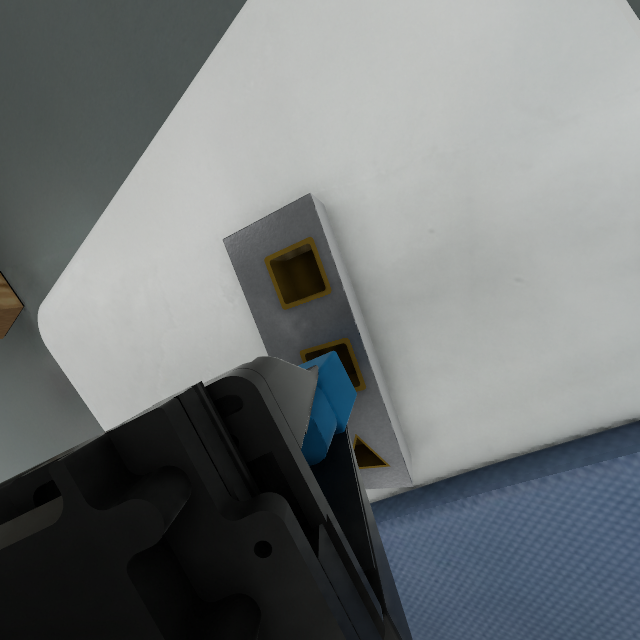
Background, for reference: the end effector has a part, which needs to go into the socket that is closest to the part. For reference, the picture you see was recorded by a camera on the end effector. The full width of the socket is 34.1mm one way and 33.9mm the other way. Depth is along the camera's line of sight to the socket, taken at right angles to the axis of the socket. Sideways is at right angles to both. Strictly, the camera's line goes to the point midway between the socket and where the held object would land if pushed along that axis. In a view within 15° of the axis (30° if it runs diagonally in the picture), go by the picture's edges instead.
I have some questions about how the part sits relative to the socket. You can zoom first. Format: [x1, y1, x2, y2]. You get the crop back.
[280, 330, 400, 450]
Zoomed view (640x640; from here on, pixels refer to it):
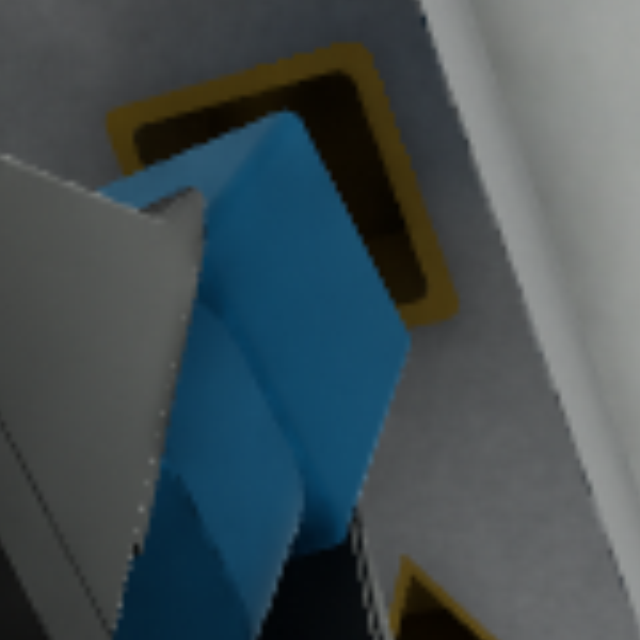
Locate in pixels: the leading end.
[239, 272]
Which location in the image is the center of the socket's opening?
[277, 211]
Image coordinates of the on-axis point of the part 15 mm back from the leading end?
[202, 329]
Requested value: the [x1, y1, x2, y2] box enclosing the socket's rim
[128, 66, 432, 345]
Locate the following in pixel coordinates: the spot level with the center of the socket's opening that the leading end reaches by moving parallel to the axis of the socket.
[285, 197]
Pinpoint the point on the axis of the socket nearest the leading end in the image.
[230, 287]
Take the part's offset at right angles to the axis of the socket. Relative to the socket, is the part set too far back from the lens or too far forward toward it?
Too far forward toward the lens, 2.5 mm.
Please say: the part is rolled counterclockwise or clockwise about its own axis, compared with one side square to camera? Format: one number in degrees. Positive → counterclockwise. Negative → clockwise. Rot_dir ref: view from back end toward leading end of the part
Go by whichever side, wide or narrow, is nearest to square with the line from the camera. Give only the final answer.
-32
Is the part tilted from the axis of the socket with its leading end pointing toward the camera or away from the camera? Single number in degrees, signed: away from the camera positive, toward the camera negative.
1
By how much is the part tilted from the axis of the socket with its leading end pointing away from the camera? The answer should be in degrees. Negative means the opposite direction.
1
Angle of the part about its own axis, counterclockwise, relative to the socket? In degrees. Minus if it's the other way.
7
